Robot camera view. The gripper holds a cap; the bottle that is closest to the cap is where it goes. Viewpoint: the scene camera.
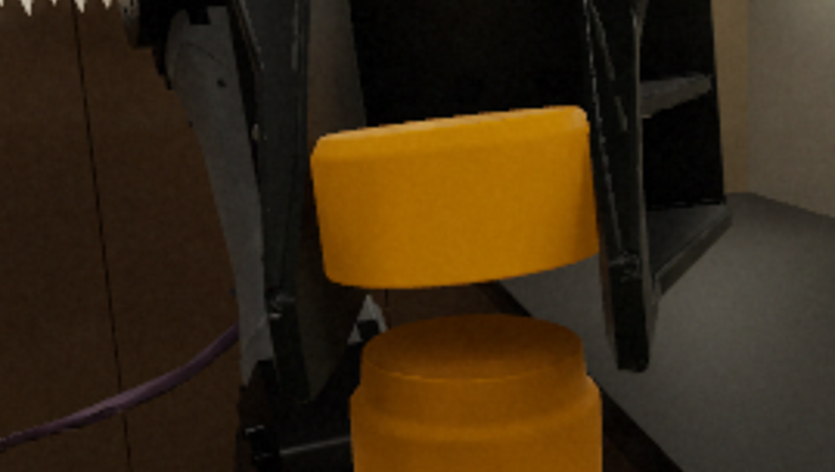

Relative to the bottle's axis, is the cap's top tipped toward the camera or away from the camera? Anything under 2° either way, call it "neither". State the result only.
Away
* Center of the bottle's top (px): (470,342)
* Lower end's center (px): (464,257)
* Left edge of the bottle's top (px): (360,348)
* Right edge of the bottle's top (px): (582,336)
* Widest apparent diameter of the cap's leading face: 279 px
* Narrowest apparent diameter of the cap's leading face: 47 px
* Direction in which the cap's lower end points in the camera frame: [0.12, 0.98, 0.13]
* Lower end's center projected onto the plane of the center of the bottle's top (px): (469,350)
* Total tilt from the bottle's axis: 4°
